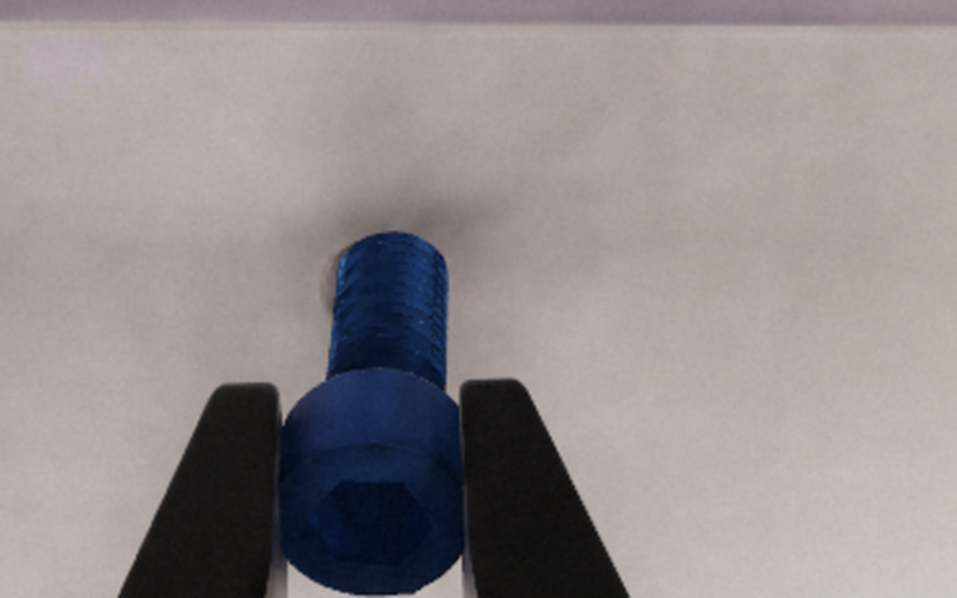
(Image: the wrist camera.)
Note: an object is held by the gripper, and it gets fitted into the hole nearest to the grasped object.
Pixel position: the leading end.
[393, 274]
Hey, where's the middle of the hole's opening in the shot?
[384, 287]
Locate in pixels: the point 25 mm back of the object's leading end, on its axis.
[374, 493]
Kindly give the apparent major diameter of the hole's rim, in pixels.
118 px
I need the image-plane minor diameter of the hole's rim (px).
95 px
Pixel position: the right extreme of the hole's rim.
[443, 283]
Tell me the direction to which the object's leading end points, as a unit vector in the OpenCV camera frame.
[0.04, -0.51, 0.86]
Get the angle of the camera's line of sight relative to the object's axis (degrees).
34°
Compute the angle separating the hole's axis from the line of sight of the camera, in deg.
36°
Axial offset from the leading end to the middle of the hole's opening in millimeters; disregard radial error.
4.4 mm
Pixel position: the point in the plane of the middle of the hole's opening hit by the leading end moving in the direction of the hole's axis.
[391, 240]
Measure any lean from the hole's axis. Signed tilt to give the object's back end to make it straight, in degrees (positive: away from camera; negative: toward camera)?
+2°
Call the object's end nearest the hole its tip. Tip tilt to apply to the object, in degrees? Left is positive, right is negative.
+5°
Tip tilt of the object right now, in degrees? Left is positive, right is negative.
-5°
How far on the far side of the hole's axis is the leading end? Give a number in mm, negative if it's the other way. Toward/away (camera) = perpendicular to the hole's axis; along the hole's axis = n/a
-4.3
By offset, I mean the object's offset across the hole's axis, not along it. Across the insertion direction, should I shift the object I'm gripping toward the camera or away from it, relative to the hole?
I should shift it away from the camera.
